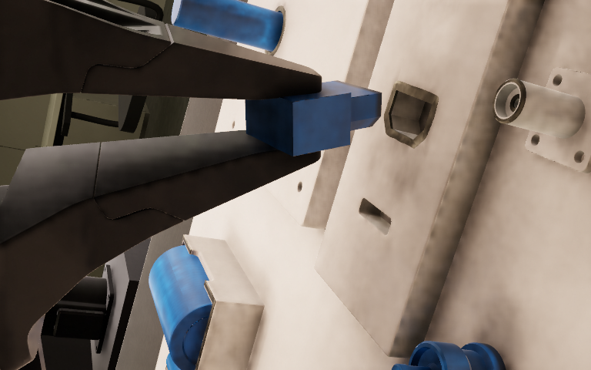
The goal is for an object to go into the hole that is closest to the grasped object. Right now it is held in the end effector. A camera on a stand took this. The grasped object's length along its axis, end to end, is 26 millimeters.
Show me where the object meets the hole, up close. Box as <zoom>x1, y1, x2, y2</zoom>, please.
<zoom>230, 0, 510, 280</zoom>
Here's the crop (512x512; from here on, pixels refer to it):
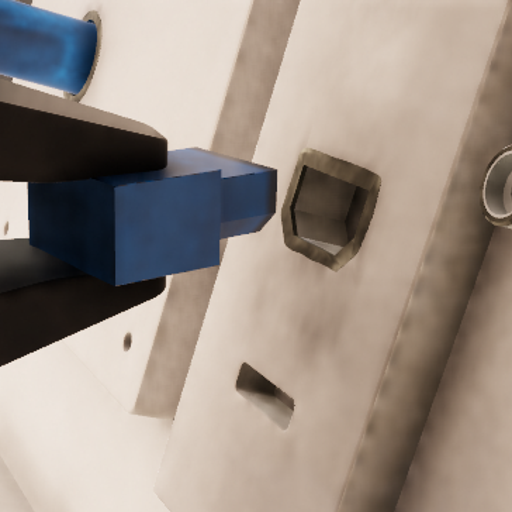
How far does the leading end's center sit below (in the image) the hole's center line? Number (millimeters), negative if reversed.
0.2
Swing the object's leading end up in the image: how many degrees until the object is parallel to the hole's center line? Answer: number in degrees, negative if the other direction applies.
-18
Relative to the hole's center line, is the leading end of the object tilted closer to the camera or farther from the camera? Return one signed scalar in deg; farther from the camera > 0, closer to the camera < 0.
12
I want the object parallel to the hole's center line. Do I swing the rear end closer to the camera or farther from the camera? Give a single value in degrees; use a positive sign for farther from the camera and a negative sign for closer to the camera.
12
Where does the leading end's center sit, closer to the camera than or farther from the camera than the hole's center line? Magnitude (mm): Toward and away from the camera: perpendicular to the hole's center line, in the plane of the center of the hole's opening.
0.4 mm closer
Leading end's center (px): [233, 190]
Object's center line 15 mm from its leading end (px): [140, 206]
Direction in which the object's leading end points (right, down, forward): [0.84, -0.19, 0.51]
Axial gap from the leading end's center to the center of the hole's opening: 14.5 mm
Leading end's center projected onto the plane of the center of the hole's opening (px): [325, 212]
